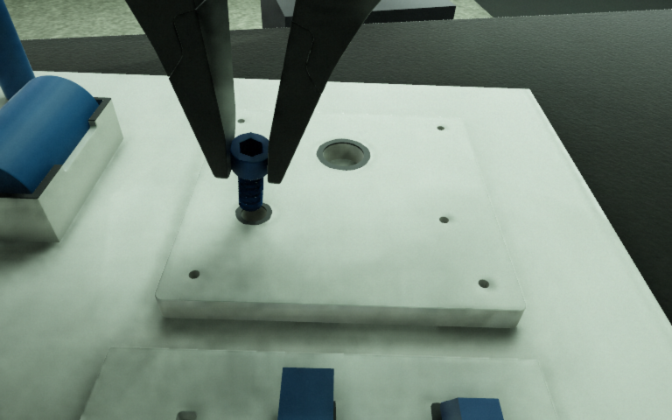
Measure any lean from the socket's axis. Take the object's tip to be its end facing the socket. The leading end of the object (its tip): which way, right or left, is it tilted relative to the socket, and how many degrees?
Left, 4°

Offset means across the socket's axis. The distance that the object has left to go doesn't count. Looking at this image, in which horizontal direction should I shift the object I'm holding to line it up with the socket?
To the right.

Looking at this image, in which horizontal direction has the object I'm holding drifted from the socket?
To the left.

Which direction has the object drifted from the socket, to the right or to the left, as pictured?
It has drifted to the left.

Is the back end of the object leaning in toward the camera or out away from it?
toward
